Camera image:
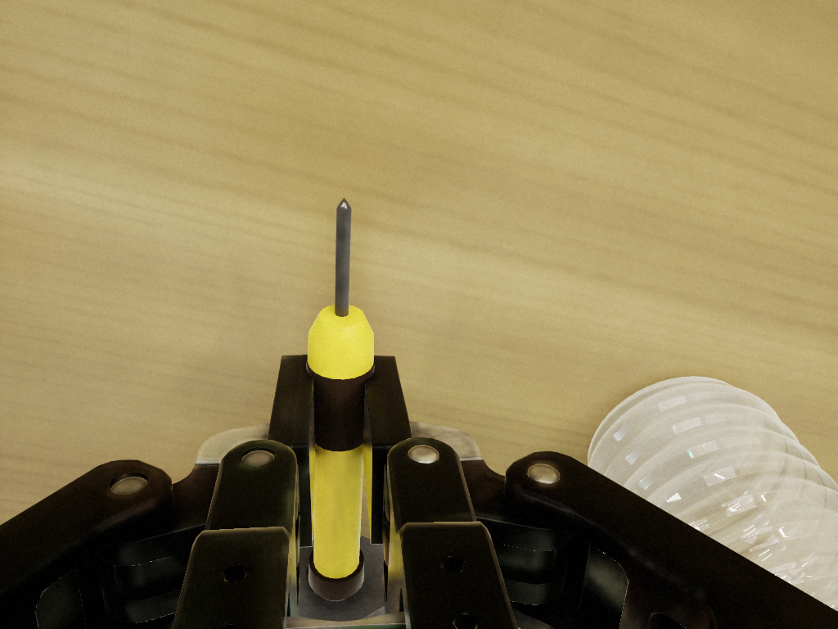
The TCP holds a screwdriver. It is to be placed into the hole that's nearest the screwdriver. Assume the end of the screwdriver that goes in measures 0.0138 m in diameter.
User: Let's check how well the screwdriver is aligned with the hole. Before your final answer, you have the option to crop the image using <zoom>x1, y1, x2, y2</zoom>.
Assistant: <zoom>210, 369, 470, 629</zoom>
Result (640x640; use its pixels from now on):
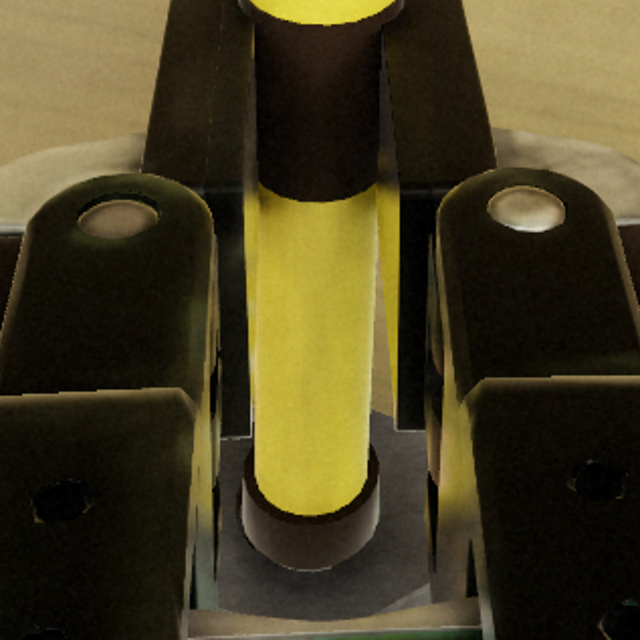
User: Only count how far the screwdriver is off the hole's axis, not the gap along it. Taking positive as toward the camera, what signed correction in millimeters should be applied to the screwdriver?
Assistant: -5.0 mm
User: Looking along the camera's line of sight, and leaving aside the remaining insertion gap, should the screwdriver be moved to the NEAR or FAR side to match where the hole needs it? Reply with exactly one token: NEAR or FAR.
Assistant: FAR
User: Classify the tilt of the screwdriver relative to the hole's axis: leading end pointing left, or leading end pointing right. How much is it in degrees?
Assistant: 1° right
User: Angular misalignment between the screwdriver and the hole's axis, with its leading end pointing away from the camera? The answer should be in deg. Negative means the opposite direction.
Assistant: 1
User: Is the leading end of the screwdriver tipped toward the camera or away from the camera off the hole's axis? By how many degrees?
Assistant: 1° away
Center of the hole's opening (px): (308, 505)
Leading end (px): (310, 530)
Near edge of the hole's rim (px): (306, 567)
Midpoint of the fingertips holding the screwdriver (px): (317, 66)
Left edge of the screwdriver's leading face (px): (251, 531)
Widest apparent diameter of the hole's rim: 146 px
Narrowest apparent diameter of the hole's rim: 117 px
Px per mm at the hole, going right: 9.5
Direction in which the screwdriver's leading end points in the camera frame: [-0.07, 0.86, 0.51]
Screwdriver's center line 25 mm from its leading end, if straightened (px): (317, 353)
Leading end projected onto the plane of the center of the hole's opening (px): (309, 544)
